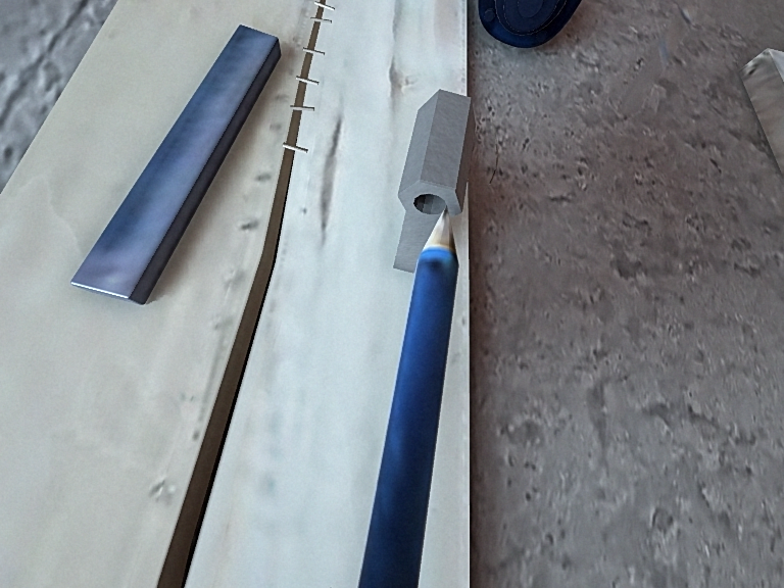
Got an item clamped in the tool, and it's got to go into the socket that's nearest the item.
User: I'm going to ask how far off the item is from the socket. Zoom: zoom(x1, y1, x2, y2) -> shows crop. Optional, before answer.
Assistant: zoom(390, 150, 560, 320)
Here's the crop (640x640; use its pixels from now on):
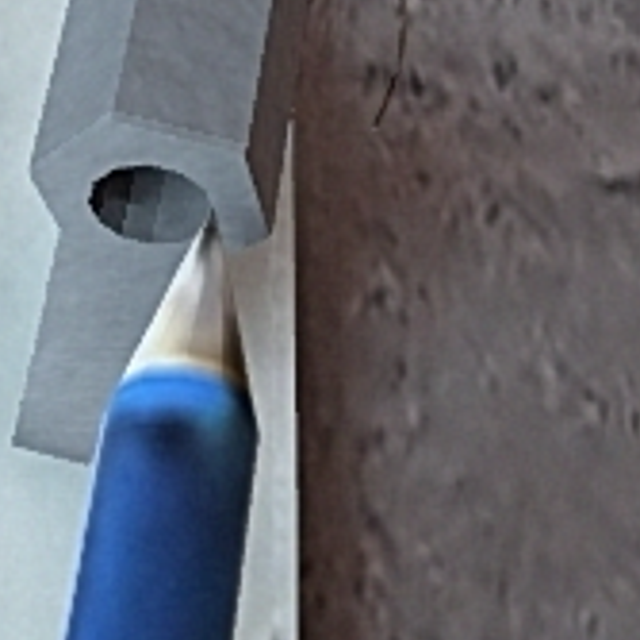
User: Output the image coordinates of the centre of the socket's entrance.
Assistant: [150, 206]
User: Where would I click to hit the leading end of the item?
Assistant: [214, 206]
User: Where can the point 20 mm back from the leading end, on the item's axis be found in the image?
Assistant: [167, 508]
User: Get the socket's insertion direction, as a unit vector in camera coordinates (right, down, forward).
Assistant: [0.20, -0.93, 0.31]
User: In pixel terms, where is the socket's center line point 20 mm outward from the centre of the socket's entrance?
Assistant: [93, 494]
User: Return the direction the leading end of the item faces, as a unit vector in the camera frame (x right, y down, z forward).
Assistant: [0.19, -0.92, 0.34]
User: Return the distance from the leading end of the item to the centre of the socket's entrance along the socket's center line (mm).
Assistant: 1.4 mm
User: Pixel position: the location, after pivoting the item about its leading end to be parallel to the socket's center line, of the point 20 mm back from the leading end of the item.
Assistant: [160, 511]
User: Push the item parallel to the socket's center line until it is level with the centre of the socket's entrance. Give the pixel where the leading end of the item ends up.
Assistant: [217, 186]
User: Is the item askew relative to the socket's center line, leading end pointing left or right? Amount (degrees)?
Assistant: left, 1°
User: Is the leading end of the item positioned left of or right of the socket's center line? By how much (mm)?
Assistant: right, 3.9 mm
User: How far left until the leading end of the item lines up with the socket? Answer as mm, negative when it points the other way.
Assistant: 3.9
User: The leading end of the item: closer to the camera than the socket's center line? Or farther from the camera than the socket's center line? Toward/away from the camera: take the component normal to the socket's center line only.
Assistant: closer
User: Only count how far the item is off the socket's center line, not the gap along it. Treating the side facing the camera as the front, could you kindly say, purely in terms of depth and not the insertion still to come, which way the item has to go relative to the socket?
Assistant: Toward the back
